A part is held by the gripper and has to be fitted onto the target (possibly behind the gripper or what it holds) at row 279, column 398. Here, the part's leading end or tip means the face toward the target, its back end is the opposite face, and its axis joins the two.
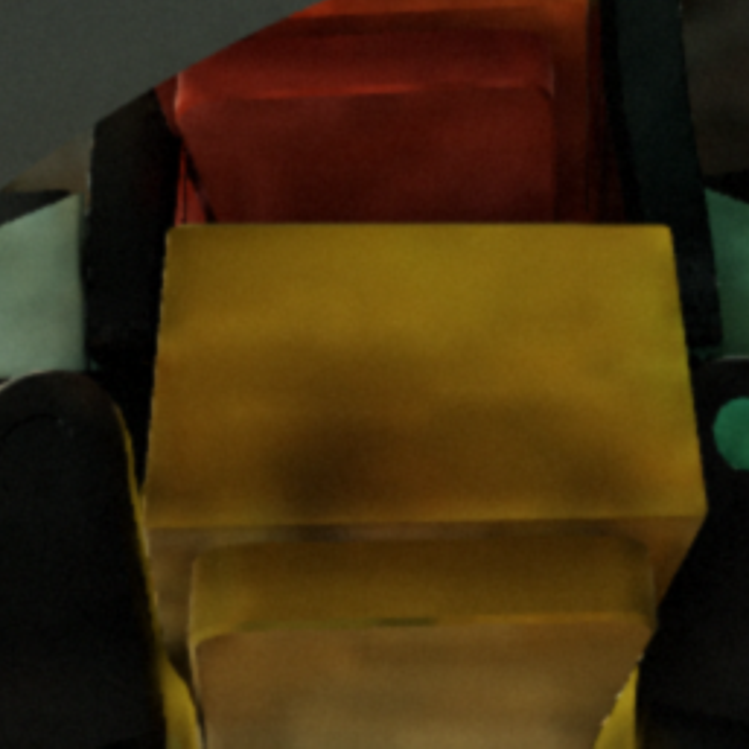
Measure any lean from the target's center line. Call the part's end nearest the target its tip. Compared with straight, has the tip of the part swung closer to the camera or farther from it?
farther
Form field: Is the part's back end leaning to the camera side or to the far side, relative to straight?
The back end leans 2° to the camera side.
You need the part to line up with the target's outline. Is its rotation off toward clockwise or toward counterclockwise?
It's off toward clockwise.
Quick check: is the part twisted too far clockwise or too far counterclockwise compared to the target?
clockwise
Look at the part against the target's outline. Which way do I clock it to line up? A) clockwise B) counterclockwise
B
